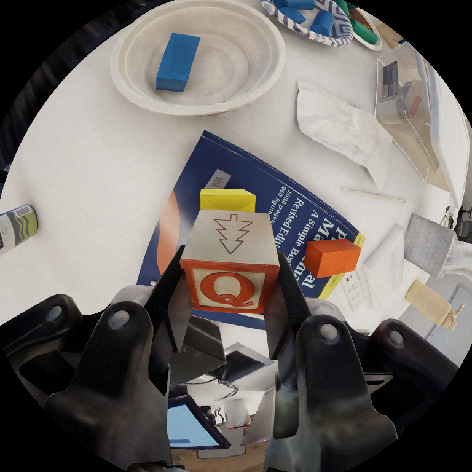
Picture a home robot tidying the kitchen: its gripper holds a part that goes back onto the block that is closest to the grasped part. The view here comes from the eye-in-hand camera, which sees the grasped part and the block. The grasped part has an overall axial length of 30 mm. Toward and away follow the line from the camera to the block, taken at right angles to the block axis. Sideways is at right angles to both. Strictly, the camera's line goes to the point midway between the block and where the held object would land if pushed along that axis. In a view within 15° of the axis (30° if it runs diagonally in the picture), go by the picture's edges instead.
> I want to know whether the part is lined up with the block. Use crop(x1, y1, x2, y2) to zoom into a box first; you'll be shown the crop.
crop(140, 140, 290, 290)
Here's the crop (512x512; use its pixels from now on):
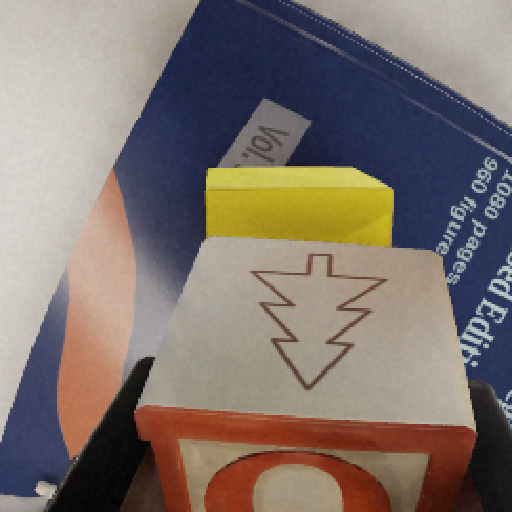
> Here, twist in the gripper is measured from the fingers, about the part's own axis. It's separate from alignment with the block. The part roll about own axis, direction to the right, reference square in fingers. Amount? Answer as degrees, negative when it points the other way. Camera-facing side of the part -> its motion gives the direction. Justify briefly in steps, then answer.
Across its leading end, its midline runs from (208, 327) to (425, 342)
Square in the fingers, that would run from (208, 326) to (425, 343)
So it's rolled about 1° to the left
Answer: -1
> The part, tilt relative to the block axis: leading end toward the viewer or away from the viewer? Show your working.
Leading end at (317, 335)
20 mm back along its center line: (308, 445)
If it were straight, that would be at (349, 404)
The difference has a component of 25.5 px away from the viewer
At about 7.77 px/mm, that's 25.5 / 7.77 = 3.3 mm
Its tail end leans asin(3.3 / 20) = 9° that way, so its leading end points toward the viewer
Answer: Toward
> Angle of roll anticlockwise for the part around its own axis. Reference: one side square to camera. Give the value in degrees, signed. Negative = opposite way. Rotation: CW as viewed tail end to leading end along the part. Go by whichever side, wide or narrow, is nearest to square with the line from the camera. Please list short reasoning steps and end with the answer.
Across its leading end, its midline runs from (208, 327) to (425, 342)
Square to the camera, that would run from (208, 326) to (425, 343)
So it's rolled about 1° anticlockwise
Answer: 1
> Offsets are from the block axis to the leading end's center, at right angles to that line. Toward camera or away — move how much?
2.2 mm toward the camera.
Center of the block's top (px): (300, 283)
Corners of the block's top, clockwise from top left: (204, 189), (396, 187), (385, 366), (210, 375)
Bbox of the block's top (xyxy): [204, 187, 396, 375]
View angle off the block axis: 19°
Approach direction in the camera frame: [-0.19, -0.36, 0.92]
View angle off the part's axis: 38°
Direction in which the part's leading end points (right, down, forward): [0.04, -0.60, 0.80]
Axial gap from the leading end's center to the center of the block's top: 15.8 mm
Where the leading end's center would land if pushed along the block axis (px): (300, 298)
